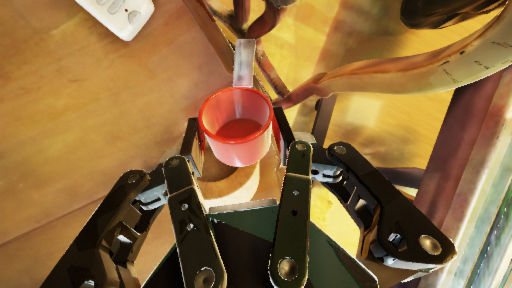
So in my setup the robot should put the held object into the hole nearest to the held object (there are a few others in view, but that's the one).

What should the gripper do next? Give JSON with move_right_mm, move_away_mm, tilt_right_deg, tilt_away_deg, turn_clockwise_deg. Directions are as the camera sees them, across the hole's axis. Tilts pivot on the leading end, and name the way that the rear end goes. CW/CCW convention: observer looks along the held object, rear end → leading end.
{"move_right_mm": -25.3, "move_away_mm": 0.1, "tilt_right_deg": 1, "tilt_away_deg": 0, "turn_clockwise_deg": 0}
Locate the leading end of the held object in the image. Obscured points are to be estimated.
[241, 140]
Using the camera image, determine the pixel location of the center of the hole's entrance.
[213, 155]
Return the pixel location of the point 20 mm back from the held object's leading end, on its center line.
[238, 125]
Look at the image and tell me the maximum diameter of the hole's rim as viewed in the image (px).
60
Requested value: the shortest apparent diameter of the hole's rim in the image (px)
49
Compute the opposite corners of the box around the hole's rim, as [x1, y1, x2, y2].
[184, 132, 243, 182]
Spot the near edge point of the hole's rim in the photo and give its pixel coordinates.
[219, 181]
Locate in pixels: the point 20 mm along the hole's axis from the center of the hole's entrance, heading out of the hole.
[208, 141]
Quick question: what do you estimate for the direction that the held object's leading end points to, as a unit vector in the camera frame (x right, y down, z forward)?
[0.04, 0.56, 0.83]
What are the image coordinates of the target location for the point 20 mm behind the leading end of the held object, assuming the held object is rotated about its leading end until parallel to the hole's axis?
[238, 125]
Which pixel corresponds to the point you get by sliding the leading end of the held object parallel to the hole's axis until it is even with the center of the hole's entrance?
[242, 147]
